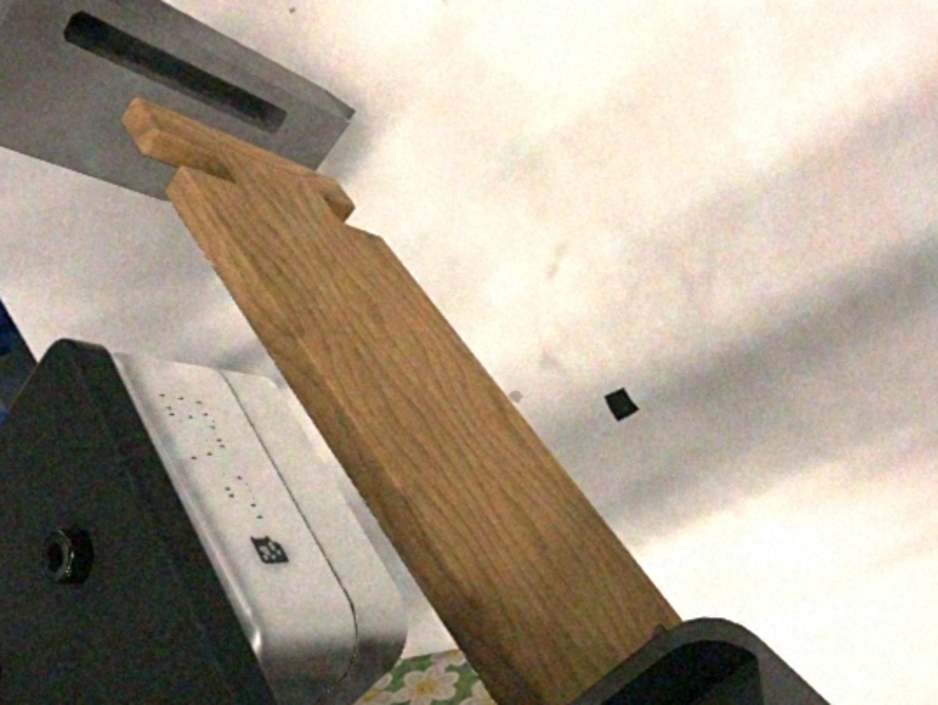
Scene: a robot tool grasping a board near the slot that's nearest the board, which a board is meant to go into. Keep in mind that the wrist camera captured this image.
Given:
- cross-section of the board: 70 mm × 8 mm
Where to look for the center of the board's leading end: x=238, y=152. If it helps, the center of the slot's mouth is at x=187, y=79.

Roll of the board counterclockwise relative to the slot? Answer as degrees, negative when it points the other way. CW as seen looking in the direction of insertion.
-1
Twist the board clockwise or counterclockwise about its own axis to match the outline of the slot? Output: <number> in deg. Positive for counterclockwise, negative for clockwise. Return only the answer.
1
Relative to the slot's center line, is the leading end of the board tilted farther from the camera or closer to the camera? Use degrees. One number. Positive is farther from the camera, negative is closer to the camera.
-3
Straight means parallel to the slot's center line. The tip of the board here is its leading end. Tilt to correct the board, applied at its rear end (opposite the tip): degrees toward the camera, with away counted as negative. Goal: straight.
3°
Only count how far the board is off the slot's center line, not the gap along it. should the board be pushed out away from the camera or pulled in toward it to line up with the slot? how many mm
pulled in toward the camera, 1.6 mm
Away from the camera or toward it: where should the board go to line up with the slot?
Toward it
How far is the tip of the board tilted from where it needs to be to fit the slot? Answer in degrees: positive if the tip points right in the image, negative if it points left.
-2°
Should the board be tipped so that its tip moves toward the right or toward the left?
Its tip should move toward the right.
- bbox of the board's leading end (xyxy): [115, 91, 335, 199]
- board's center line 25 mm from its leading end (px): x=283, y=213
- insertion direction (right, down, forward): [-0.49, -0.74, 0.47]
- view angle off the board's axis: 45 deg
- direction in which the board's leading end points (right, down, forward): [-0.53, -0.74, 0.42]
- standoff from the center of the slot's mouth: 32.9 mm
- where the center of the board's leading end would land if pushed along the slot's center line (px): x=192, y=82
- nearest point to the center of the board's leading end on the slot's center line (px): x=233, y=150
